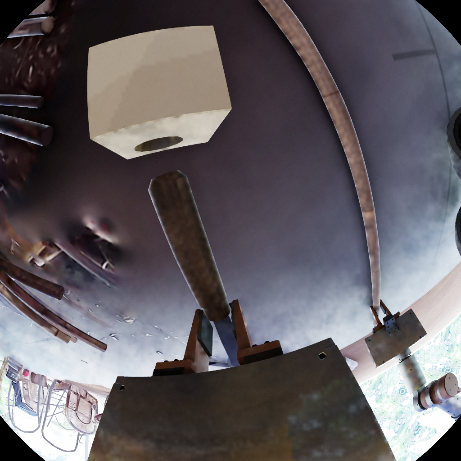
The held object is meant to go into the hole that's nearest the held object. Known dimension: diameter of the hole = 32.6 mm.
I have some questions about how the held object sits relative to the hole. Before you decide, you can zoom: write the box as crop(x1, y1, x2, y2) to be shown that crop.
crop(40, 110, 280, 350)
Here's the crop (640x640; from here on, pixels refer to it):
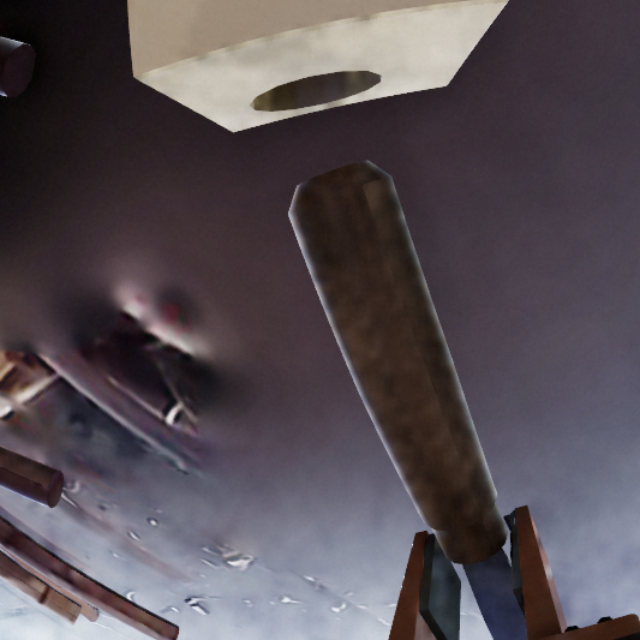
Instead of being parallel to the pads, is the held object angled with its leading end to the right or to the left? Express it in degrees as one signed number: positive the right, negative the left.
0
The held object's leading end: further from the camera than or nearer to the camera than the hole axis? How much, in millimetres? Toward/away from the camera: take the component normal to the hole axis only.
Further, 12.5 mm
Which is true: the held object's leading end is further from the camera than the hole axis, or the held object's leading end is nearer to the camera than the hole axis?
Further
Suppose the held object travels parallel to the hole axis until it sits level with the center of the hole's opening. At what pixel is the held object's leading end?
(319, 102)
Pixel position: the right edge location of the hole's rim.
(382, 79)
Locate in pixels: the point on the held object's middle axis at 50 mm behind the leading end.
(395, 348)
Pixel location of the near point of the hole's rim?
(313, 75)
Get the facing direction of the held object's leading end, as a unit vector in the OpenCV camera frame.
[-0.29, -0.91, -0.28]
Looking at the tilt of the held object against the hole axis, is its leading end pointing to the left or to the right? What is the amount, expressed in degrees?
Left, 7 degrees
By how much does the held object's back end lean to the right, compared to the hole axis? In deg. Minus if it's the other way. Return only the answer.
+7
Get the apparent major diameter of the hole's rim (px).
134 px
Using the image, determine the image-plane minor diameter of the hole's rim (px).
30 px
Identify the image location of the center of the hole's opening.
(316, 92)
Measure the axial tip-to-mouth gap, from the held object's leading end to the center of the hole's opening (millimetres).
19.5 mm
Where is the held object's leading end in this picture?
(332, 173)
